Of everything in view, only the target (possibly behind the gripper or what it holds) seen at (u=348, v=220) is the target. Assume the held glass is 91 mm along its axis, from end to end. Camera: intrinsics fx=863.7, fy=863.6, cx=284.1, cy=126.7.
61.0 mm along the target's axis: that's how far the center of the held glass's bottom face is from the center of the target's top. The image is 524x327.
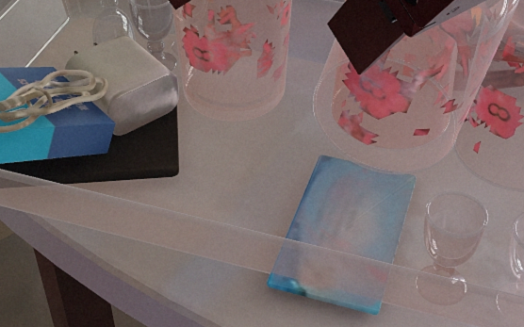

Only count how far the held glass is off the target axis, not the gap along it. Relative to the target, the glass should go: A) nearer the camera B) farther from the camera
A
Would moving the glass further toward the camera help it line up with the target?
Yes
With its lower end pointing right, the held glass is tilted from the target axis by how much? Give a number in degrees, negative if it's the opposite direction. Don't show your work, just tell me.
-10
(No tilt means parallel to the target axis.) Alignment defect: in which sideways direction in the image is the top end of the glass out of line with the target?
Right
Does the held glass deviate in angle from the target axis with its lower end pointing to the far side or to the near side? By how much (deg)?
Far side, 10 degrees
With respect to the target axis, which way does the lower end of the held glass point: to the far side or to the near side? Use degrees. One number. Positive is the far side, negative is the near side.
10
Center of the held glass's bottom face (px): (385, 113)
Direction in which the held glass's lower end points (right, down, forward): [-0.17, 0.59, 0.79]
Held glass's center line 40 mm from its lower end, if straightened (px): (394, 40)
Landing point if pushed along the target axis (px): (373, 206)
